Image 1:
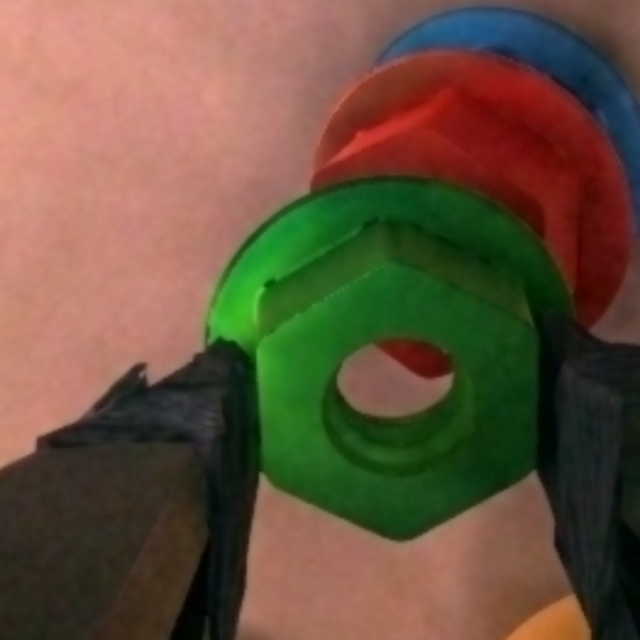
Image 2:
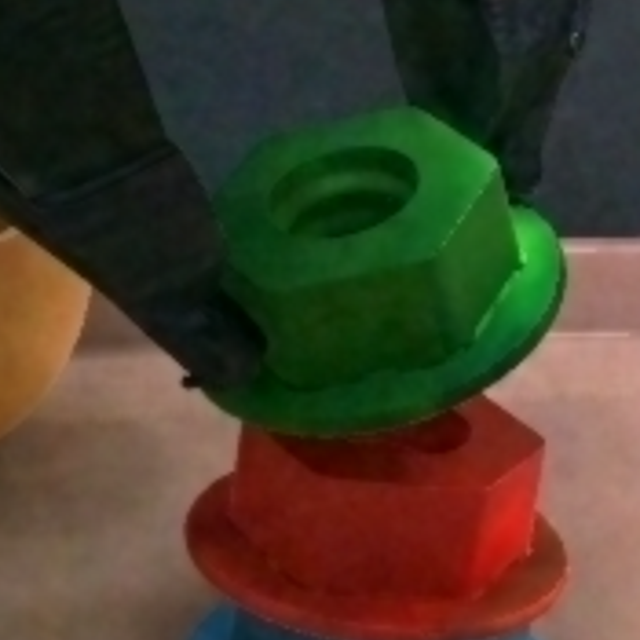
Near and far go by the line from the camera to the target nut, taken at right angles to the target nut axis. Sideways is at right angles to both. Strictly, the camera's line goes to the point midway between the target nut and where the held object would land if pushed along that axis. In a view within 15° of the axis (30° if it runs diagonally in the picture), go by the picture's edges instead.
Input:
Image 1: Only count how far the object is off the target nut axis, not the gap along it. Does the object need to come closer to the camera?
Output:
Yes.
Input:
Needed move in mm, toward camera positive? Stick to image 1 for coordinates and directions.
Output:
4.1 mm
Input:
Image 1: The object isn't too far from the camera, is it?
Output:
Yes, it is.
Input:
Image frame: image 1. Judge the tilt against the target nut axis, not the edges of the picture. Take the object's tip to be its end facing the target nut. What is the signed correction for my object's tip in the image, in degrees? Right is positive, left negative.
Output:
17.9°
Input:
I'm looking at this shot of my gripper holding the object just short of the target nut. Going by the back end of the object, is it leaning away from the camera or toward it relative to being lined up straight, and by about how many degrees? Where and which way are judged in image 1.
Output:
Toward the camera, 19.6°
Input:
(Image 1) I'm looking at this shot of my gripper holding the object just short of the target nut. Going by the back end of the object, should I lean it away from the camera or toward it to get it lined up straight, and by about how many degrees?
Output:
Away from the camera, 19.6°
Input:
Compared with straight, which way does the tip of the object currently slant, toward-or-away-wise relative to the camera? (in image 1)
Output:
Away from the camera
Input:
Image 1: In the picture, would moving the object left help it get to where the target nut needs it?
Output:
Yes
